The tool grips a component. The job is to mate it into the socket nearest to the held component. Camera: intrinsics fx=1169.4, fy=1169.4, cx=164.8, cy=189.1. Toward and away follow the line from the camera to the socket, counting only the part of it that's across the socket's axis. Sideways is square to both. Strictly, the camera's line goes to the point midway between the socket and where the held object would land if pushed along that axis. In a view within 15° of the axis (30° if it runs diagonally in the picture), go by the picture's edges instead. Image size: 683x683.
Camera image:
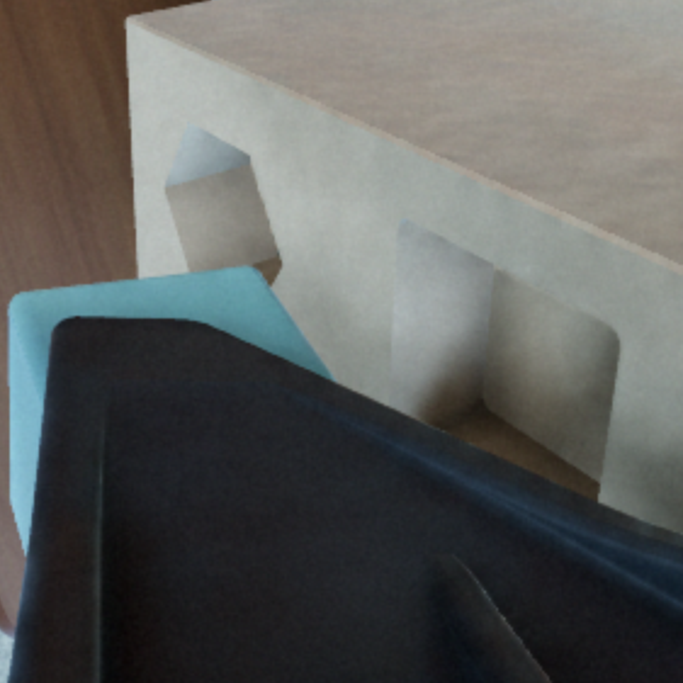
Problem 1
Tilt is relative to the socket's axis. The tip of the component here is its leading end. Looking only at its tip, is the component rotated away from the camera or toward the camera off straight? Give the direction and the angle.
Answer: Toward the camera, 7.2°
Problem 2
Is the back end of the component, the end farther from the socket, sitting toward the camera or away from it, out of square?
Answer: Away from it
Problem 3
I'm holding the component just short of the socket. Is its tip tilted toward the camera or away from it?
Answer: Toward the camera.
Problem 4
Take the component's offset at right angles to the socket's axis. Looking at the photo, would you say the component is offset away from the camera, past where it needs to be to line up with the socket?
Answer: Yes
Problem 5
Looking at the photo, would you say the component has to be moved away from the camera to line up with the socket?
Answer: No
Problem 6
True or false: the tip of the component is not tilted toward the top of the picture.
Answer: True
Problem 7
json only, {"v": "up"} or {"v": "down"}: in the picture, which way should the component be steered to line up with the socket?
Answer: {"v": "down"}
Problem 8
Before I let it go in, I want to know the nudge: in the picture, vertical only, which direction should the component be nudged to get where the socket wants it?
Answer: Down
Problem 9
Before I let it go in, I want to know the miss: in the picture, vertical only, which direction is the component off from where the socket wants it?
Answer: Up
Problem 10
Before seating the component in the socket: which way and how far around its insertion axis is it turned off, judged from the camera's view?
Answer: clockwise 5.0°
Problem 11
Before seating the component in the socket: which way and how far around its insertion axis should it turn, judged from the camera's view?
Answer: counterclockwise 5.0°
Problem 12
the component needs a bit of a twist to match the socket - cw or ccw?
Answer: ccw
